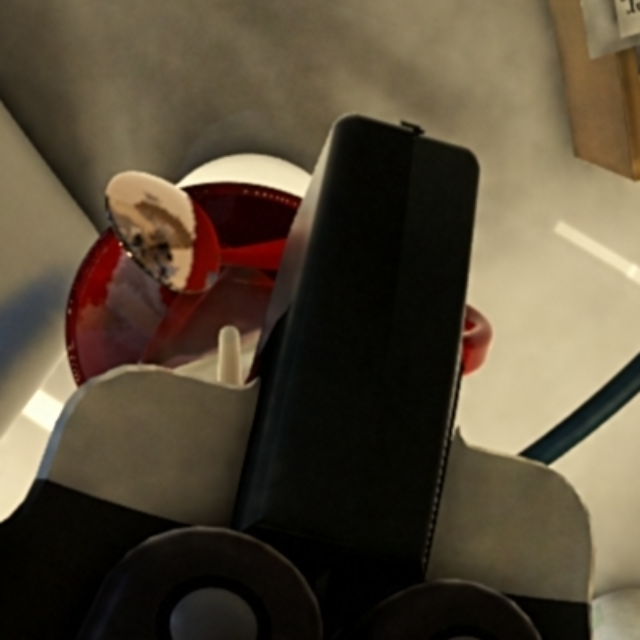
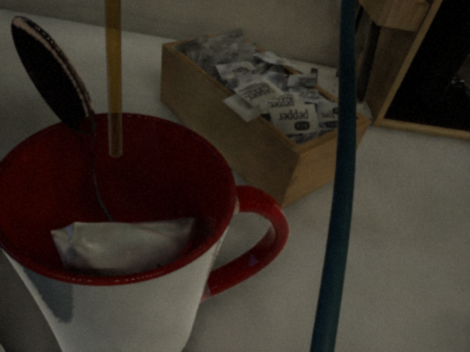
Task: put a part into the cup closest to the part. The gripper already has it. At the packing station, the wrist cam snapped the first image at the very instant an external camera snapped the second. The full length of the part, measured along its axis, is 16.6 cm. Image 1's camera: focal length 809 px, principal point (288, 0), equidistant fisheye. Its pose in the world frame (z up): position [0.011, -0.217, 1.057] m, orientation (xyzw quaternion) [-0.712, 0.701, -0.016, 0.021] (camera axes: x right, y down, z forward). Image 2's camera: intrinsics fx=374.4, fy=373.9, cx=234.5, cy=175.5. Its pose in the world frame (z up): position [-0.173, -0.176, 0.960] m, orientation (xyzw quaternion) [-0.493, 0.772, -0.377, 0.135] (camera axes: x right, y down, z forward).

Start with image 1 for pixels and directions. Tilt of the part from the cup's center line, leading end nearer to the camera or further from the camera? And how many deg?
9° further

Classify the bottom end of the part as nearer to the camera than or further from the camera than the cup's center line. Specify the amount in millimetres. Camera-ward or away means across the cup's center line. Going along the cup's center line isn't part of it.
6 mm nearer

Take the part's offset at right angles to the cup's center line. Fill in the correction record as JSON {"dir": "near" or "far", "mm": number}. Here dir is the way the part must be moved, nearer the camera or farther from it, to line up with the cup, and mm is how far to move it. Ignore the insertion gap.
{"dir": "far", "mm": 6}

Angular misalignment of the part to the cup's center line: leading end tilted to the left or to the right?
Left

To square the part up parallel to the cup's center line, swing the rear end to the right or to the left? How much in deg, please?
3° left
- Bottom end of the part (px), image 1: (229, 334)
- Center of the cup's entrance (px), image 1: (231, 347)
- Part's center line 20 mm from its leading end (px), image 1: (229, 352)
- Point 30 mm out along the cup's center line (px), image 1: (221, 393)
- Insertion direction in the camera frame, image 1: [0.01, 0.05, 1.00]
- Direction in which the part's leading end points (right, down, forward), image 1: [-0.07, 0.20, 0.98]
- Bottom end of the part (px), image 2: (115, 154)
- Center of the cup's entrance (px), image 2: (121, 179)
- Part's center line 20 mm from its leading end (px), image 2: (114, 106)
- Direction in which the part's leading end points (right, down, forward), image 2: [-0.16, 0.82, 0.55]
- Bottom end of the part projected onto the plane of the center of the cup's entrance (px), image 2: (116, 168)
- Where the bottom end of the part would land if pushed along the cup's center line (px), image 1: (231, 324)

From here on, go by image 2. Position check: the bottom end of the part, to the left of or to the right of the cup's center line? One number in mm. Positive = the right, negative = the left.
-1

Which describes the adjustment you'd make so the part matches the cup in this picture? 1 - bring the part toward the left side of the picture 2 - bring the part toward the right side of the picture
2
